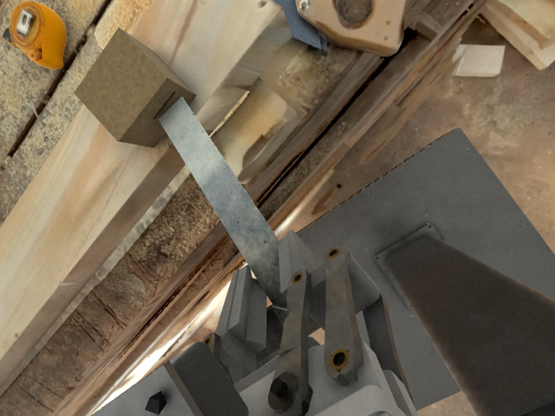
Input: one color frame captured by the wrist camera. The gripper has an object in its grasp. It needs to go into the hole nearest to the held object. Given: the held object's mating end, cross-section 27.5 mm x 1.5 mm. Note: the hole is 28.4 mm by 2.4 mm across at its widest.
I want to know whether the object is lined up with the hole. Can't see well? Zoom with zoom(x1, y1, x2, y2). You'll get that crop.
zoom(110, 60, 260, 210)
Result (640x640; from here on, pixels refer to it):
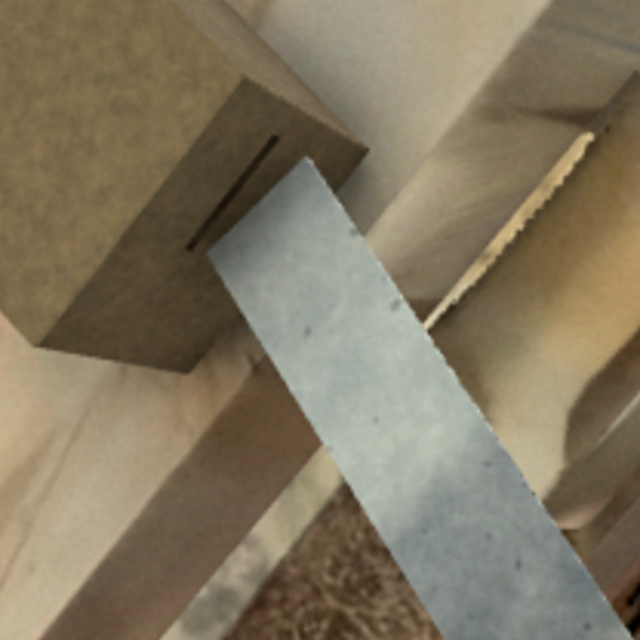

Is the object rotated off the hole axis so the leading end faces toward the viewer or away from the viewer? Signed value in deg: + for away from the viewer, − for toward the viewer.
+11

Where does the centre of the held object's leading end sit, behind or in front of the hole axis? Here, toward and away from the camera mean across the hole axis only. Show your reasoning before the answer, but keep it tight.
Leading end at [257, 207], hole at [231, 194]
Gap along the axis ≈ 3.1 mm
Pushed straight in, it lands at [247, 196]
Its miss has a component of 12.1 px away from the viewer
Scale that way ≈ 3.27 px/mm
Offset = 12.1 / 3.27 = 3.7 mm
Answer: Behind
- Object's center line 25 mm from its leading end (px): [317, 299]
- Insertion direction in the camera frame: [-0.69, -0.72, 0.10]
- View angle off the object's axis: 47°
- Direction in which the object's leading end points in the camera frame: [-0.55, -0.79, 0.28]
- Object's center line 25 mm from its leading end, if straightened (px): [343, 297]
